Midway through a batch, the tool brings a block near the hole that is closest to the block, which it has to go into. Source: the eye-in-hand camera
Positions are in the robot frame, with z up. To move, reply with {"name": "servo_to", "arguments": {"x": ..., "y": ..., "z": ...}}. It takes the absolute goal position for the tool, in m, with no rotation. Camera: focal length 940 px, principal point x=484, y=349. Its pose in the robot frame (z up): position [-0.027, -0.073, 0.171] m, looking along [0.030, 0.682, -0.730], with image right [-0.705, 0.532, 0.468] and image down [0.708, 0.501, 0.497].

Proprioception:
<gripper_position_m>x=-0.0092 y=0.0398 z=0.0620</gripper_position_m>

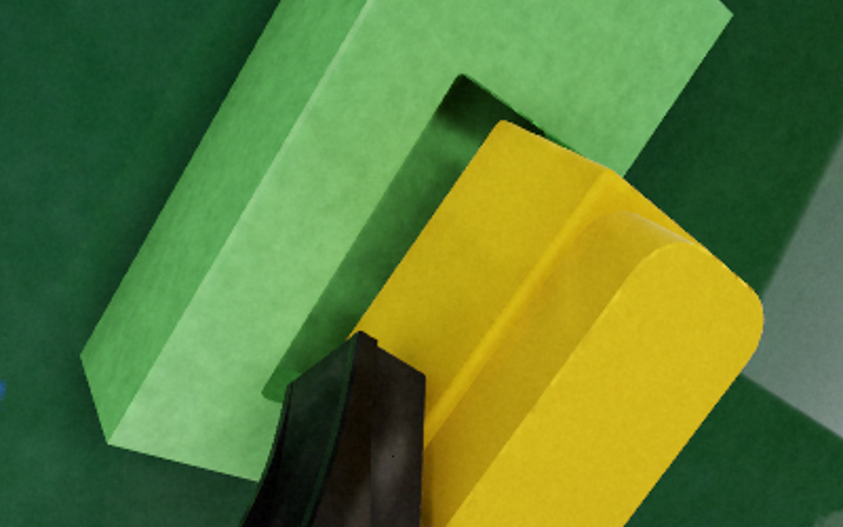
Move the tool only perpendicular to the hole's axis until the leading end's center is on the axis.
{"name": "servo_to", "arguments": {"x": -0.0087, "y": 0.0332, "z": 0.0620}}
